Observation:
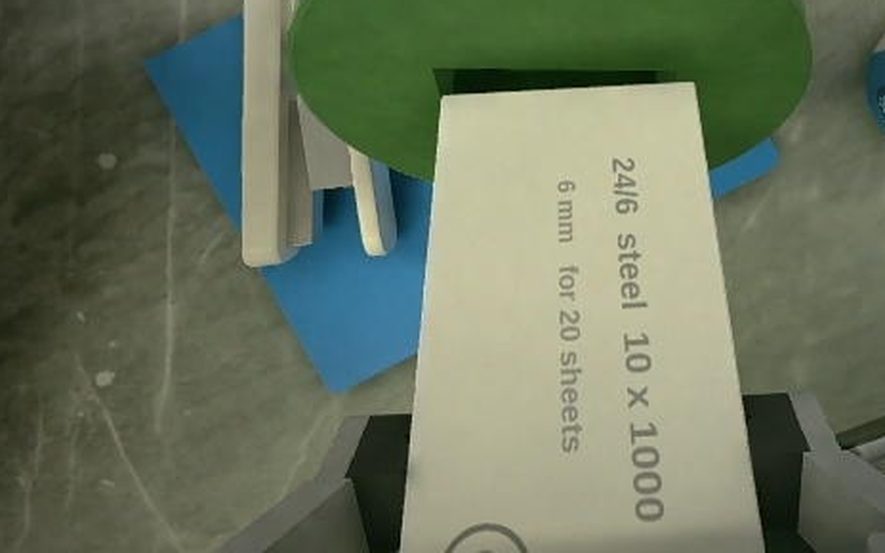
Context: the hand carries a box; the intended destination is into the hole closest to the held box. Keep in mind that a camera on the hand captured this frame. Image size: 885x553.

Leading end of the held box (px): [572, 125]
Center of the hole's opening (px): [556, 103]
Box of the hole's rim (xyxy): [432, 67, 678, 132]
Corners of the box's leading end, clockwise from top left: [441, 94], [694, 80], [684, 151], [467, 163]
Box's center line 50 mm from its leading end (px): [578, 318]
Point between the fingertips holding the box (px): [581, 425]
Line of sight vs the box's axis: 55°
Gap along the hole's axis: 10.6 mm
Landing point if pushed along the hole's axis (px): [571, 89]

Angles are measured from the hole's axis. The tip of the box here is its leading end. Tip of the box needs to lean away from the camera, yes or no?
No

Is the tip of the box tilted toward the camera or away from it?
away

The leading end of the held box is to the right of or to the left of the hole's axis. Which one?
Right

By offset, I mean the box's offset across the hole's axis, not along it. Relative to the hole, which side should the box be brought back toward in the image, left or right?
Left

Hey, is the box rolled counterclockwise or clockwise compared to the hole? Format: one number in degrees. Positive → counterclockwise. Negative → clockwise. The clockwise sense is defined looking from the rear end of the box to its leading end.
5

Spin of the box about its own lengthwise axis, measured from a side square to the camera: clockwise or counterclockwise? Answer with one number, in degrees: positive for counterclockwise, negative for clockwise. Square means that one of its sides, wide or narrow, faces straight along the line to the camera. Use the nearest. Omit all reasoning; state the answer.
3

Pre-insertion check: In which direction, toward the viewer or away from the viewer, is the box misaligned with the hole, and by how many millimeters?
Toward the viewer, 6.9 mm

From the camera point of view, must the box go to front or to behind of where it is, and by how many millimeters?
To behind, 6.9 mm
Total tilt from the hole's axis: 6°
